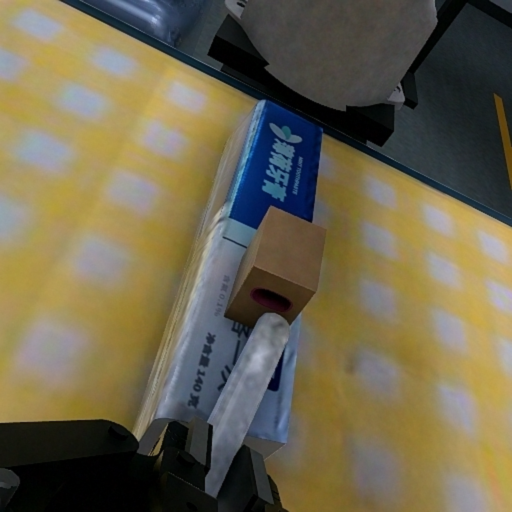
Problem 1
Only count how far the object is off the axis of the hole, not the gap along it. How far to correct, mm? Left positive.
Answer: 5 mm
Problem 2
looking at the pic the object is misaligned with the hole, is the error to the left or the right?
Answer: to the right
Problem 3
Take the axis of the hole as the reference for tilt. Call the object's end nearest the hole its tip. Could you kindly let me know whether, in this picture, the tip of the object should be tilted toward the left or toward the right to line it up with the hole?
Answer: The tip should be tilted toward the left.
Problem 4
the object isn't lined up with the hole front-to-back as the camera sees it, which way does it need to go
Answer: forward, toward the camera
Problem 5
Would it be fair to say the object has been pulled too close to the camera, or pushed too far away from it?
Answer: pushed
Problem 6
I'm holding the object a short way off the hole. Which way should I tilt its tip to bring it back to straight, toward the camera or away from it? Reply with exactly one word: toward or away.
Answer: away
